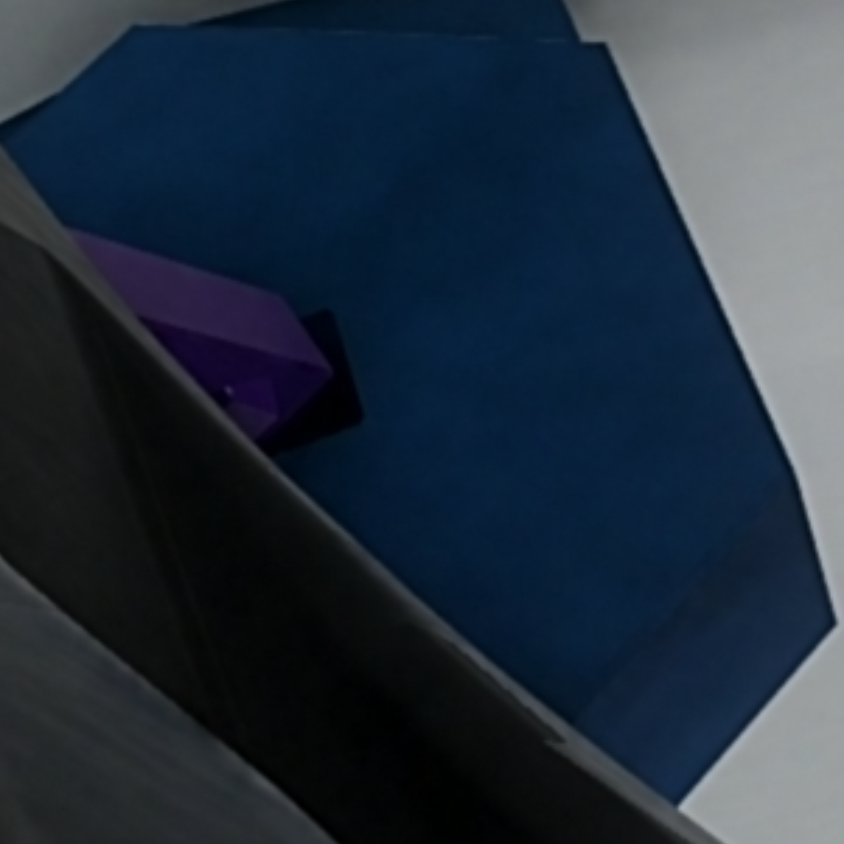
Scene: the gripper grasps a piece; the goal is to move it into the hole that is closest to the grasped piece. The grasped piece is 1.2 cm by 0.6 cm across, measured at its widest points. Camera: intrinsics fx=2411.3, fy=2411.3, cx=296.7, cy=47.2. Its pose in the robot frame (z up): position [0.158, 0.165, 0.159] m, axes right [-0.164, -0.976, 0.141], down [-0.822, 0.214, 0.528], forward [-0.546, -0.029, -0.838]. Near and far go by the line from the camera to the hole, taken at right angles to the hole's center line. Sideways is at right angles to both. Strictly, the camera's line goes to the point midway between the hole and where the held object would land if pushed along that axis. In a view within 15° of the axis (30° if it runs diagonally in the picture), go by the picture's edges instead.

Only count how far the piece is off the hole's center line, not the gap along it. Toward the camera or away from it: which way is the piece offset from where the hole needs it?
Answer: Toward

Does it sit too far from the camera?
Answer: No.
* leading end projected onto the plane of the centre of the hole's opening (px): [252, 440]

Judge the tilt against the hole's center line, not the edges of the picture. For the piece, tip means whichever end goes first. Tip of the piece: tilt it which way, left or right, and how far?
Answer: 23° to the left

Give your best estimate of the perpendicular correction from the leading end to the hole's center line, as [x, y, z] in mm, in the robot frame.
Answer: [0.5, 0.9, -2.5]
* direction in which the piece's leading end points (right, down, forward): [0.50, 0.25, 0.83]

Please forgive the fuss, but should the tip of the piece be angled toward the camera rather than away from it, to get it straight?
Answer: Yes

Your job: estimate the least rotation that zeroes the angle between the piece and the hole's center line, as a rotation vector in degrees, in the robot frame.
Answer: [2, 17, -19]
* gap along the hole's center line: 4 mm

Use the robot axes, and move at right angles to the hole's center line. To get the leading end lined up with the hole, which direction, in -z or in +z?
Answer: -z
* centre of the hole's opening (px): [230, 407]

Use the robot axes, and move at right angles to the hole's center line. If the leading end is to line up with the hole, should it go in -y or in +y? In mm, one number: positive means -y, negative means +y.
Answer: -1

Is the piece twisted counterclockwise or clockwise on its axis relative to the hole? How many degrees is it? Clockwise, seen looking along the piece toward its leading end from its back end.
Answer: counterclockwise, 14°

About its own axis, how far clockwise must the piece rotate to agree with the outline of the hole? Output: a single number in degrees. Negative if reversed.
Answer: 14
